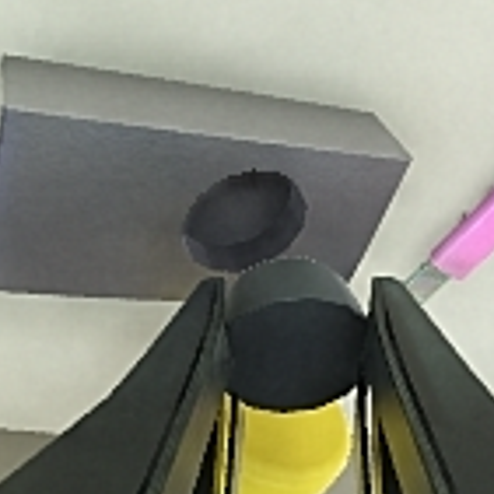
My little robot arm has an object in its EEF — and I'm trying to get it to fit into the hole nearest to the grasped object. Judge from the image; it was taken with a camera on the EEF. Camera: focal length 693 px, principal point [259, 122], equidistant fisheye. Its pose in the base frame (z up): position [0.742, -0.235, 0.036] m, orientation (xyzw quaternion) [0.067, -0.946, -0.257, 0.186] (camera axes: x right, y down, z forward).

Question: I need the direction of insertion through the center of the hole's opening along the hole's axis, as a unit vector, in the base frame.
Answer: [0.00, 0.00, -1.00]
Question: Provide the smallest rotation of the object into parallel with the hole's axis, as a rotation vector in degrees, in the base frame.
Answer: [-2, -15, 0]
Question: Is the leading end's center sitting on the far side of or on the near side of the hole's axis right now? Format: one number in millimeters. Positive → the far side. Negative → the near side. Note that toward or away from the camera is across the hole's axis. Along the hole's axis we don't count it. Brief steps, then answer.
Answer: Leading end at [286, 303], hole at [245, 224]
Gap along the axis ≈ 19.2 mm
Pushed straight in, it lands at [246, 222]
Its miss has a component of 1.3 px to the near side
Scale that way ≈ 4.33 px/mm
Offset = 1.3 / 4.33 = 0.3 mm
Final answer: -0.3
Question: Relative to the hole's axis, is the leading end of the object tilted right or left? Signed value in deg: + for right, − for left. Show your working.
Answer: Leading end at [286, 303]
10 mm back along its center line: [294, 351]
If it were straight, that would be at [311, 353]
The difference has a component of 14.5 px left
At about 7.35 px/mm, that's 14.5 / 7.35 = 2.0 mm
Its rear end leans asin(2.0 / 10) = 12° that way, so its leading end points right
Final answer: 12
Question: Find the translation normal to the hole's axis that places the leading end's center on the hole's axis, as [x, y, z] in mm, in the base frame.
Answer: [0.0, 0.3, 0.0]
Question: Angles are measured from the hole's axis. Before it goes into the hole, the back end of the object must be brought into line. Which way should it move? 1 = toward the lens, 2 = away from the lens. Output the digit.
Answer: 2
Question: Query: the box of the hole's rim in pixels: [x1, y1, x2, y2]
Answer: [182, 170, 306, 271]
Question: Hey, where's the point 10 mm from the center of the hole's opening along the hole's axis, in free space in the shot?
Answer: [265, 263]
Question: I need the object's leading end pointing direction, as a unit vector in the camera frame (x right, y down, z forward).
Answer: [-0.08, -0.45, 0.89]
